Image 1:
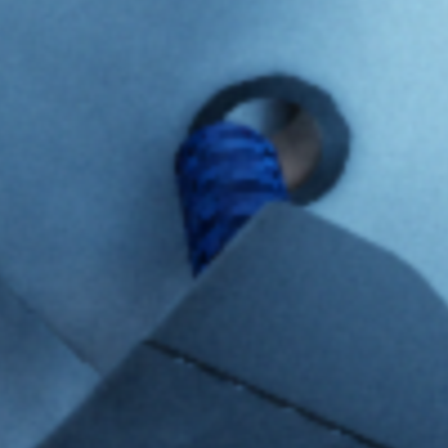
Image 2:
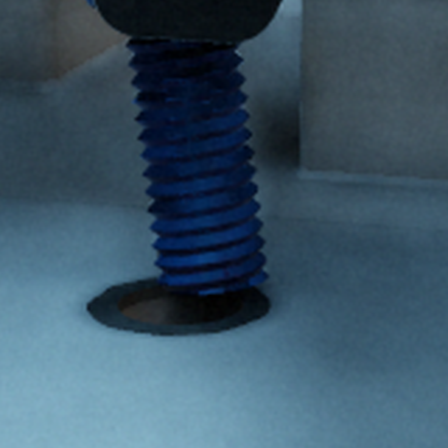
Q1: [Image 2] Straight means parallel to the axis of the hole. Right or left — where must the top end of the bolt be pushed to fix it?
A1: It must be pushed to the right.
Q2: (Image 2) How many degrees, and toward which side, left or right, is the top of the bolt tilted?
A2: 6.3 degrees, left
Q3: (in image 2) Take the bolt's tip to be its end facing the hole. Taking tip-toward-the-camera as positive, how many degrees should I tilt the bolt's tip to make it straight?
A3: -6.0 degrees
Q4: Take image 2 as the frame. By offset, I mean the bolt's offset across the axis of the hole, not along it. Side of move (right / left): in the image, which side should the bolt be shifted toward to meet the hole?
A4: Left
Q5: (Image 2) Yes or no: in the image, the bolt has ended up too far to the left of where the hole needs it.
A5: No
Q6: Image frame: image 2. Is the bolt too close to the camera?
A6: No.
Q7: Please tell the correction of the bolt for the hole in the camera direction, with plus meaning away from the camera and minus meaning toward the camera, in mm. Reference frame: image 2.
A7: -2.3 mm
